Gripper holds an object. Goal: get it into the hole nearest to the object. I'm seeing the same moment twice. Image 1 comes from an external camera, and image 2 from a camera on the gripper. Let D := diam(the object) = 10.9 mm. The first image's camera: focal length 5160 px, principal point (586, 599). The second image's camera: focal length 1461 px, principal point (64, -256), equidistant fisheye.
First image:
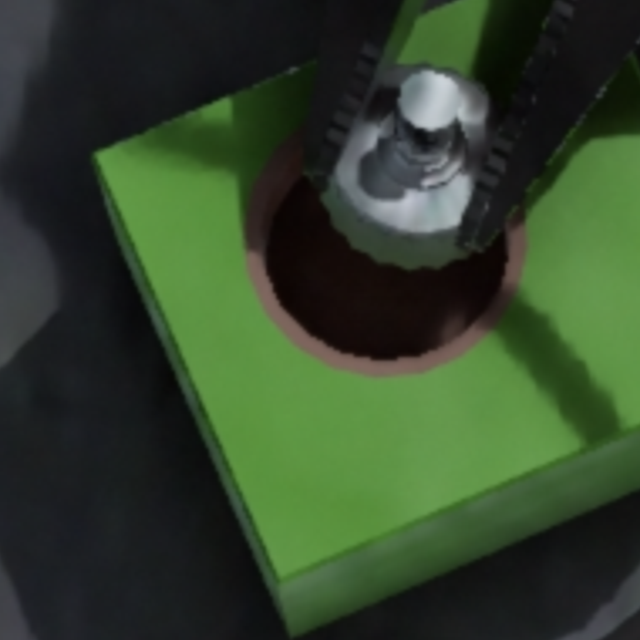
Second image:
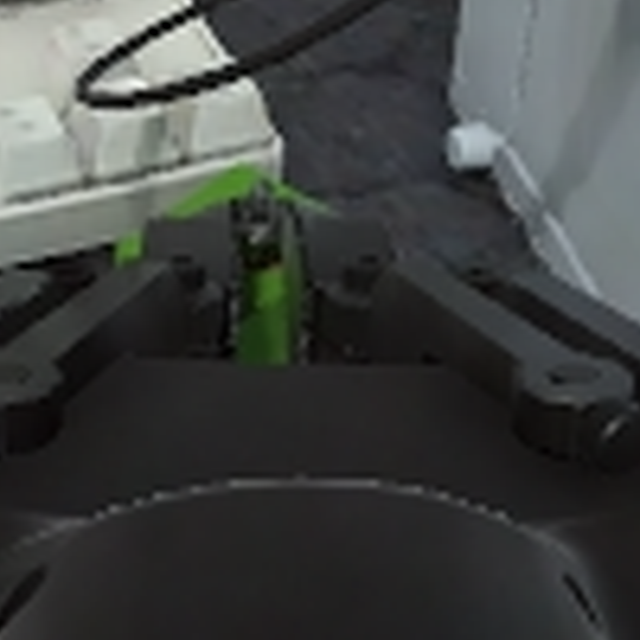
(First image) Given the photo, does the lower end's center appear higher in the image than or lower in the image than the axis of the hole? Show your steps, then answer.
Lower end at (413, 183), hole at (385, 237)
Gap along the axis ≈ 3.2 mm
Pushed straight in, it lands at (413, 194)
Its miss has a component of 43.1 px up in the image
Scale that way ≈ 17.01 px/mm
Offset = 43.1 / 17.01 = 2.5 mm
Answer: Higher
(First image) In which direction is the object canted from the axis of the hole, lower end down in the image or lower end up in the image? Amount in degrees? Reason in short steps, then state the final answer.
Lower end at (413, 183)
10 mm back along its center line: (426, 119)
If it were straight, that would be at (413, 148)
The difference has a component of 30.2 px up in the image
At about 17.73 px/mm, that's 30.2 / 17.73 = 1.7 mm
Its upper end leans asin(1.7 / 10) = 10° that way, so its lower end points down in the image
Answer: Down, 10 deg
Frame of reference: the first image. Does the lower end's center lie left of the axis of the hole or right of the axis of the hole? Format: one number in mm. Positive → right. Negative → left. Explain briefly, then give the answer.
Lower end at (413, 183), hole at (385, 237)
Gap along the axis ≈ 3.2 mm
Pushed straight in, it lands at (413, 194)
Its miss has a component of 28.2 px right
Scale that way ≈ 17.28 px/mm
Offset = 28.2 / 17.28 = 1.6 mm
Answer: 1.6
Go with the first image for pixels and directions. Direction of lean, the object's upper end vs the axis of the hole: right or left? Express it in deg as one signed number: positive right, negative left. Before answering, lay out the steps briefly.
Lower end at (413, 183)
10 mm back along its center line: (426, 119)
If it were straight, that would be at (413, 148)
The difference has a component of 13.0 px right
At about 18.04 px/mm, that's 13.0 / 18.04 = 0.7 mm
Its upper end leans asin(0.7 / 10) = 4° that way, so its lower end points left
Answer: 4
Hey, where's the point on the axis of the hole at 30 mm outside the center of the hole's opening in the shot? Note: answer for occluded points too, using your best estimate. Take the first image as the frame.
(380, 131)
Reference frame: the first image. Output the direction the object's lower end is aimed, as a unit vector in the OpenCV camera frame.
[-0.10, 0.28, 0.95]
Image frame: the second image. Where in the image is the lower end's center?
(257, 236)
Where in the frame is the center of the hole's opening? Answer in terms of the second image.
(259, 238)
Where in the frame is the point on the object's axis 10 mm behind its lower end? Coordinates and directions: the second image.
(261, 198)
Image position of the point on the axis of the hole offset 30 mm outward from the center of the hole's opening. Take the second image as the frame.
(267, 95)
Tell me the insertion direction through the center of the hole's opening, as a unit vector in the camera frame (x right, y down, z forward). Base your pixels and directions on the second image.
[0.03, 0.92, 0.39]
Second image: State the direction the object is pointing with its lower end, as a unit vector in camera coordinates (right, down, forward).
[0.04, 0.84, 0.55]
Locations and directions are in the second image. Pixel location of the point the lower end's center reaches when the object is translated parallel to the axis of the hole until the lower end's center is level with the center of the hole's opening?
(256, 250)
